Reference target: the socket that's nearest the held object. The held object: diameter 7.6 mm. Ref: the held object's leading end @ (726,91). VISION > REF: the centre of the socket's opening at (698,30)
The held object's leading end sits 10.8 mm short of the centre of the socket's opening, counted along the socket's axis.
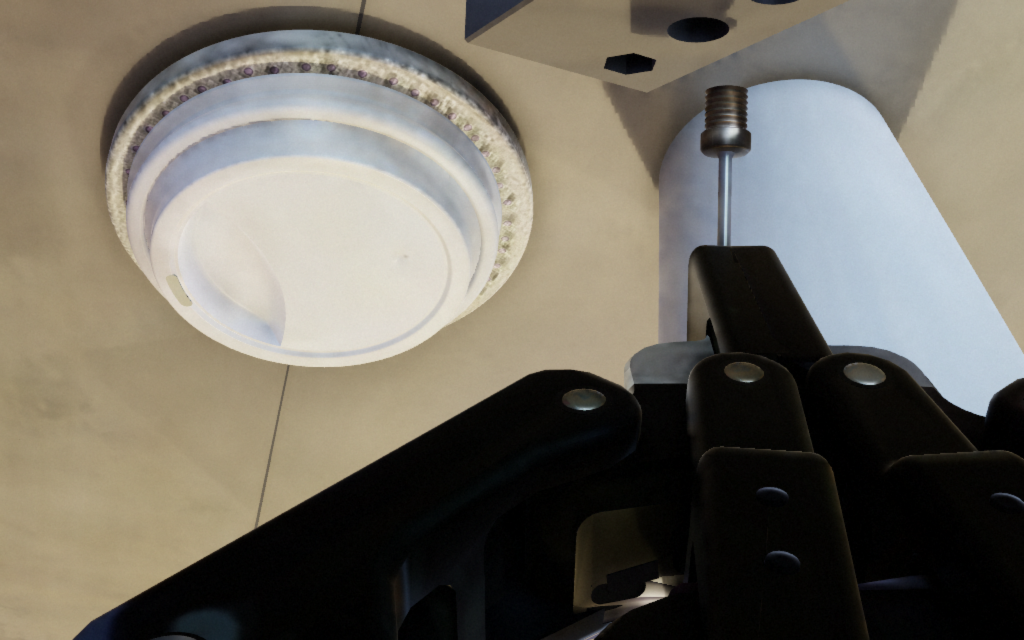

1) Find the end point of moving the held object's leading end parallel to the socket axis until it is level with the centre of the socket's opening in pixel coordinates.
(726,25)
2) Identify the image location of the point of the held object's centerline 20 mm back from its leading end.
(724,220)
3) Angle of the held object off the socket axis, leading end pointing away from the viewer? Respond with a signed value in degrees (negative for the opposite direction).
-3
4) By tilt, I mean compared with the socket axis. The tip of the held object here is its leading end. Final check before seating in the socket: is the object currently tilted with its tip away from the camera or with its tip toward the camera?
It is tilted with its tip 3° toward the camera.
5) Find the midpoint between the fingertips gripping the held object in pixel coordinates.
(724,308)
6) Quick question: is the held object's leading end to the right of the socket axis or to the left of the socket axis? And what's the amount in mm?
right, 4.4 mm
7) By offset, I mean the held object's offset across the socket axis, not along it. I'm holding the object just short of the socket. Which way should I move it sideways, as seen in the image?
Left.
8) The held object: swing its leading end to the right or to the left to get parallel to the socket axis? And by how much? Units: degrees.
left, 1°
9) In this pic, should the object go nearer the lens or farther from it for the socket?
Farther
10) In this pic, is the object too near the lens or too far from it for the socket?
Too near
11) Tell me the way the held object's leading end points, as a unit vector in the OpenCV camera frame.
[0.04, -0.99, 0.11]
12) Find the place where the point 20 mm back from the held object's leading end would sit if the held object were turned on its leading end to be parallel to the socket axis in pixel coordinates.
(725,219)
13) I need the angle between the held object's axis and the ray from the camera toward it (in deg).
73°
